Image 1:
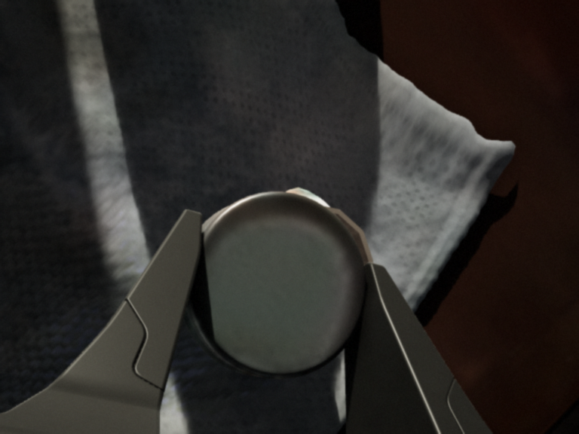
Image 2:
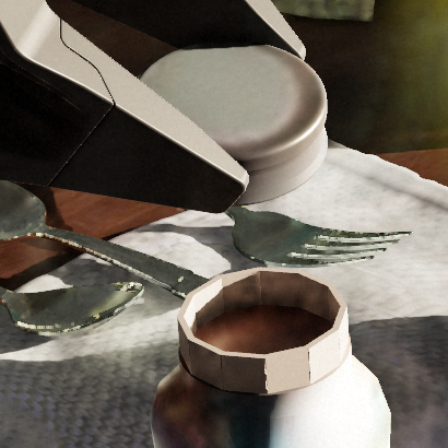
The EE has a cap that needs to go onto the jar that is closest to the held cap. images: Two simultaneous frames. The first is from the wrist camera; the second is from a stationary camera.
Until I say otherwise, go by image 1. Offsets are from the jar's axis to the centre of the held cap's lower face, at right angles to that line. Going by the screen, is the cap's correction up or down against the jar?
The correction is up on the screen.
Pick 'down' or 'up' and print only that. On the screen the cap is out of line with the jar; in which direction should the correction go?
up
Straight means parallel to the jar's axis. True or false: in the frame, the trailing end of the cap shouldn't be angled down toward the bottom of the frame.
False
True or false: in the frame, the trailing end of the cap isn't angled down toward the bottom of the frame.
True
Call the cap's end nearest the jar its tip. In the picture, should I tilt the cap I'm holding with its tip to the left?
No
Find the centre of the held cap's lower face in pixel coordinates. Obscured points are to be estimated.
(265, 286)
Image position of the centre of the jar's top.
(313, 264)
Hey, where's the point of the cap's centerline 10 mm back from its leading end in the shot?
(279, 283)
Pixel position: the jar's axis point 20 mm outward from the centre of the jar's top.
(329, 262)
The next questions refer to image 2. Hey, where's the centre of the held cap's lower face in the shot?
(228, 144)
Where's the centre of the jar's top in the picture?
(262, 311)
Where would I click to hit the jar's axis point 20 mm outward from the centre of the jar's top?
(256, 229)
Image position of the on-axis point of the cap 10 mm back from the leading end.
(227, 106)
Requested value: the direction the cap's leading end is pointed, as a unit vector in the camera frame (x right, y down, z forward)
[0.02, 0.77, 0.64]
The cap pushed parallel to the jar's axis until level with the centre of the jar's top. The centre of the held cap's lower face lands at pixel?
(237, 267)
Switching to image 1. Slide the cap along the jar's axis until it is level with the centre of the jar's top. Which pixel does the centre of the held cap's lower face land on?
(251, 285)
